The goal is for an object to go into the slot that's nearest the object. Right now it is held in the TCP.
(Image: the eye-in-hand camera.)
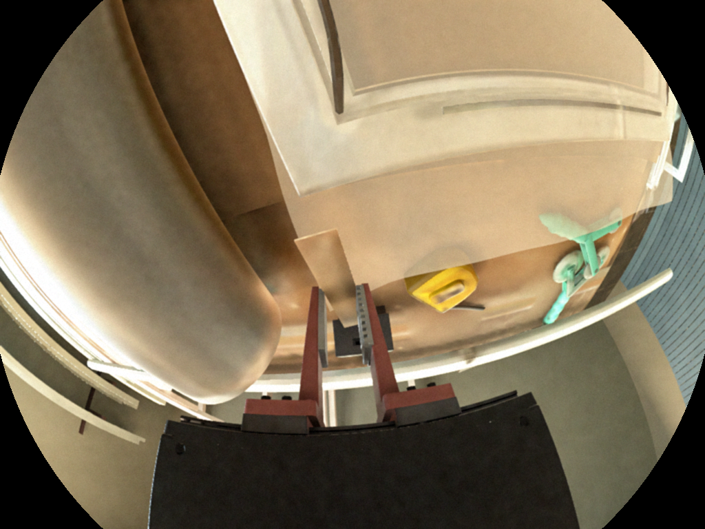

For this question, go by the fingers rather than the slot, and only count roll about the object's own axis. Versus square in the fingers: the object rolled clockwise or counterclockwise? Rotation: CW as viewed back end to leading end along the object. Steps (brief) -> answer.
Across its leading end, its midline runs from (344, 327) to (367, 321)
Square in the fingers, that would run from (344, 325) to (367, 322)
So it's rolled about 7° counterclockwise
Final answer: Counterclockwise
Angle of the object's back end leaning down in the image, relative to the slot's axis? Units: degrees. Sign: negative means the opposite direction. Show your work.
Leading end at (355, 324)
50 mm back along its center line: (342, 294)
If it were straight, that would be at (348, 311)
The difference has a component of 17.0 px up in the image
At about 1.7 px/mm, that's 17.0 / 1.7 = 10.0 mm
Its back end leans asin(10.0 / 50) = 12° that way, so its leading end points down in the image
Final answer: -12
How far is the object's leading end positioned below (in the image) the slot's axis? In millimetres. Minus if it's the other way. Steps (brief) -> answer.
Leading end at (355, 324), slot at (366, 340)
Gap along the axis ≈ 29.0 mm
Pushed straight in, it lands at (358, 329)
Its miss has a component of 11.7 px up in the image
Scale that way ≈ 1.14 px/mm
Offset = 11.7 / 1.14 = 10.3 mm
Final answer: -10.3
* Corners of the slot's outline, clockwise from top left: (352, 338), (379, 335), (380, 342), (353, 345)
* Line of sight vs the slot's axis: 5 deg
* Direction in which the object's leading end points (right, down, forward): [0.17, 0.55, 0.82]
